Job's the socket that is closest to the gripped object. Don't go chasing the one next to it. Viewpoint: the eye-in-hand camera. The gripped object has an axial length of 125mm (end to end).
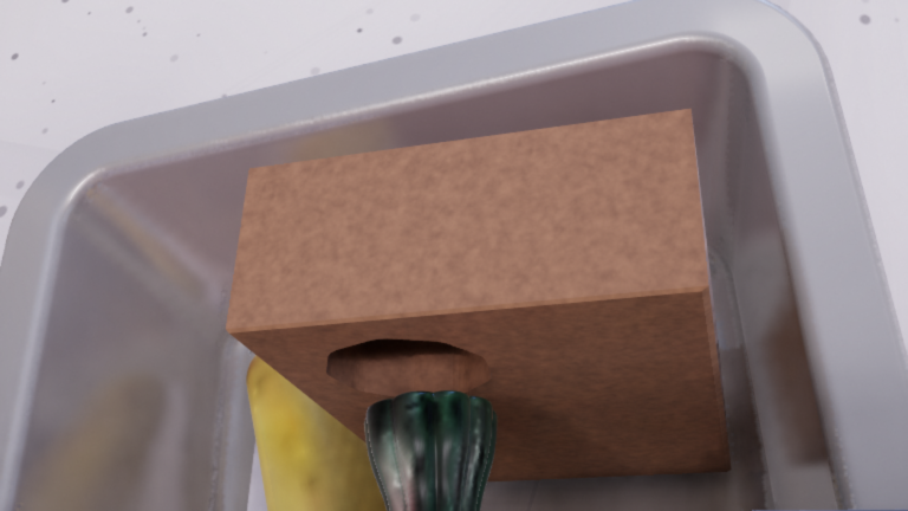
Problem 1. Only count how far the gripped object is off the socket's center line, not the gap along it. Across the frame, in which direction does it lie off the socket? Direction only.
right
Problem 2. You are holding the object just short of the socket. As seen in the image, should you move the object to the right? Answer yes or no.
No
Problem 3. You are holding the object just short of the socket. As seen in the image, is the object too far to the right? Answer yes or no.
Yes
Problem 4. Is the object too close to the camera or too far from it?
Too far
